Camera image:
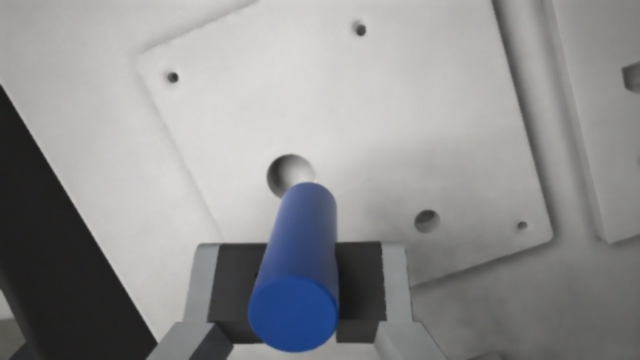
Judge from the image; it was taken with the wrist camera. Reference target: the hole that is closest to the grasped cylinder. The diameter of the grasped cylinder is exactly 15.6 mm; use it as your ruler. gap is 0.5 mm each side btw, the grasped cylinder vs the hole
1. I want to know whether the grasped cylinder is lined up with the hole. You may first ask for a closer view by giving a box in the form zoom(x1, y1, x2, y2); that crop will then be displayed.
zoom(170, 100, 430, 360)
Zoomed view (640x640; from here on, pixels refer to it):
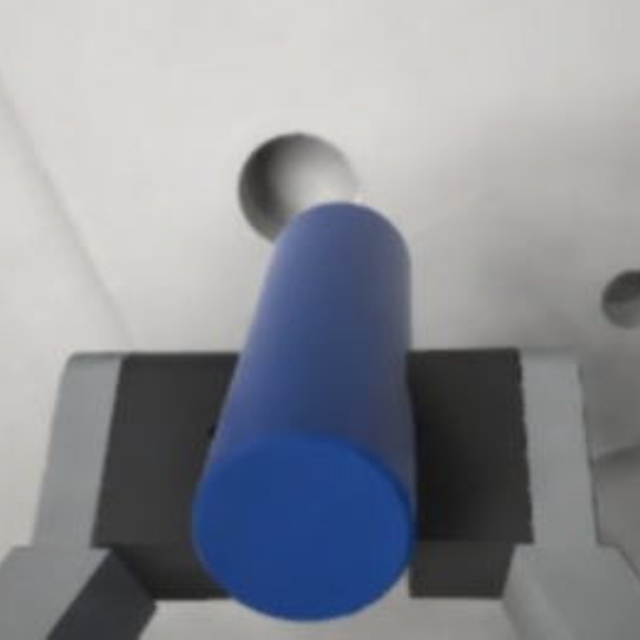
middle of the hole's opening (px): [299, 192]
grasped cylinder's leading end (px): [341, 267]
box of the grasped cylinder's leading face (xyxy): [271, 201, 410, 330]
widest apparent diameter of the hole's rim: 121 px
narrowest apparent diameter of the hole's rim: 113 px
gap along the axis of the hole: 30.2 mm
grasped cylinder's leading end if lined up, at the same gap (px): [275, 276]
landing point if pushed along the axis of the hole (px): [352, 184]
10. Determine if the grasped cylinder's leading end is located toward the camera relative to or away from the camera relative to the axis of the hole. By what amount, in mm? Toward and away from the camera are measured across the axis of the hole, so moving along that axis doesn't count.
toward, 2.7 mm
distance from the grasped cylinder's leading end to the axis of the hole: 7.5 mm
